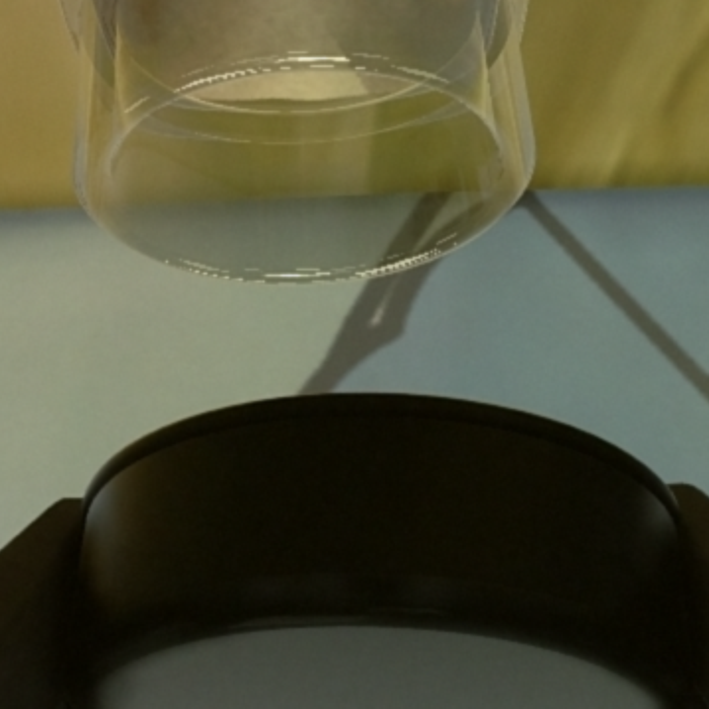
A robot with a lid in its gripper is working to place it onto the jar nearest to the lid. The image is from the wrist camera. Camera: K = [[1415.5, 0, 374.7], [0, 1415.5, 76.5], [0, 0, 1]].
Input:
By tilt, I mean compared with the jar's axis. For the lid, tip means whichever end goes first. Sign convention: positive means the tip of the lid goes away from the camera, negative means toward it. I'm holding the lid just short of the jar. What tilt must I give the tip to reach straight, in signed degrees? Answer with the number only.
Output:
-7

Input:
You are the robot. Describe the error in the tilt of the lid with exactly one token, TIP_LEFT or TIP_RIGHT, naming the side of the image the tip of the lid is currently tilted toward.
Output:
TIP_RIGHT

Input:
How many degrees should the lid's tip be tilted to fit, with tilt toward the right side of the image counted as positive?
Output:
-6°

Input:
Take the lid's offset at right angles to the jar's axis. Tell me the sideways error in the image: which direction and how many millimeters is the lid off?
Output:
Right, 3.7 mm

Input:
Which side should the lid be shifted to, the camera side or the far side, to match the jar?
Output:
The camera side, 4.4 mm.

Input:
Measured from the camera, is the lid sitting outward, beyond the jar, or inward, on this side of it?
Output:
Outward
